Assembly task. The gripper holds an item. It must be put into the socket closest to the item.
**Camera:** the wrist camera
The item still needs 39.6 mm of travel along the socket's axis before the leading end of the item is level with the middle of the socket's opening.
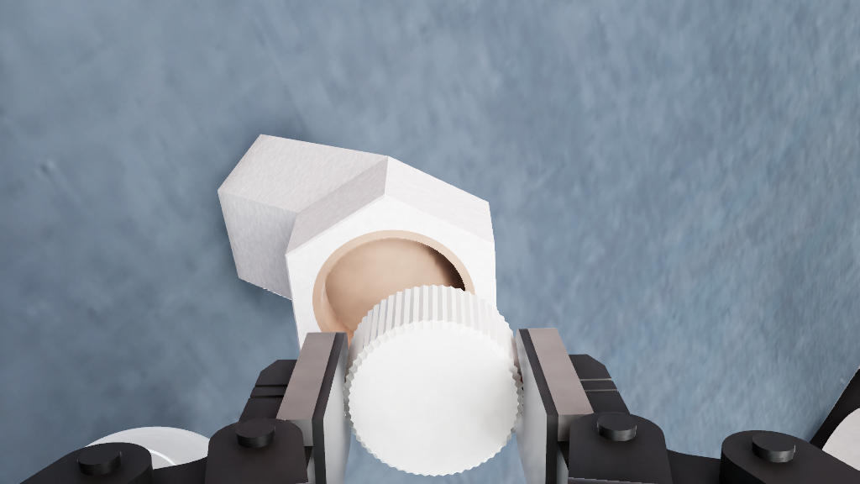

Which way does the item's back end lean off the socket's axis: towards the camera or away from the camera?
towards

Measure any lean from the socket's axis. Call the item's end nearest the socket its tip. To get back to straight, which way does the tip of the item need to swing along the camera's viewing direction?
Toward the camera

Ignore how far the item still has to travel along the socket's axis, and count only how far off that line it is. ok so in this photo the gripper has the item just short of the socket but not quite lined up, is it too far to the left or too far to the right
too far to the right

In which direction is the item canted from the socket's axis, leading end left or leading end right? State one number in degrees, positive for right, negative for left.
1

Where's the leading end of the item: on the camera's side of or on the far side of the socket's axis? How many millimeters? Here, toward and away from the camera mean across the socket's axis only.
camera's side, 11 mm

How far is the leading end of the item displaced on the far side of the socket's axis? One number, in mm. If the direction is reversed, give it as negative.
-11
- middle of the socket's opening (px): (394, 303)
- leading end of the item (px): (433, 362)
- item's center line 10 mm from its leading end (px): (433, 391)
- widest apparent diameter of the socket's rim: 145 px
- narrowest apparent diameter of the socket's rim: 125 px
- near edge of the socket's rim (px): (395, 237)
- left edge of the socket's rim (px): (321, 301)
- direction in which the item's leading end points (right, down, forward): [0.00, -0.38, 0.93]
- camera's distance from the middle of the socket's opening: 20.3 cm
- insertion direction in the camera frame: [0.00, -0.45, 0.89]
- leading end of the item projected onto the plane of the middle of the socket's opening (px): (432, 259)
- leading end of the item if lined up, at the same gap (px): (386, 411)
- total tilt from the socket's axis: 5°
